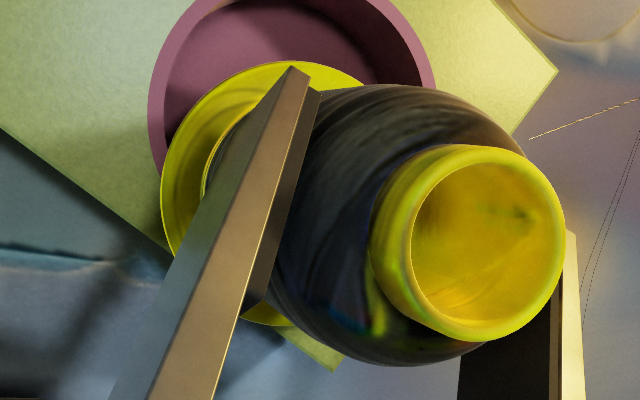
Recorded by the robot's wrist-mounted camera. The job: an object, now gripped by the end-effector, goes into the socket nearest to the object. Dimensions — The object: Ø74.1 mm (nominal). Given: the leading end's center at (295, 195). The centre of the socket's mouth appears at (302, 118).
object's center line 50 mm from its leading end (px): (361, 212)
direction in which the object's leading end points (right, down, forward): [-0.32, -0.08, 0.95]
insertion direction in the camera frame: [-0.31, -0.11, 0.94]
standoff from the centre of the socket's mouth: 1.3 mm
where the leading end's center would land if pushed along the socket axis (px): (293, 194)

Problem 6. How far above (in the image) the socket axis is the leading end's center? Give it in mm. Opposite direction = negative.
-21.5

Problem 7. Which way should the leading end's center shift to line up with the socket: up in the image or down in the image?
up

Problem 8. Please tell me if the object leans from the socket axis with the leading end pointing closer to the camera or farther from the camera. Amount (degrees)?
0 degrees
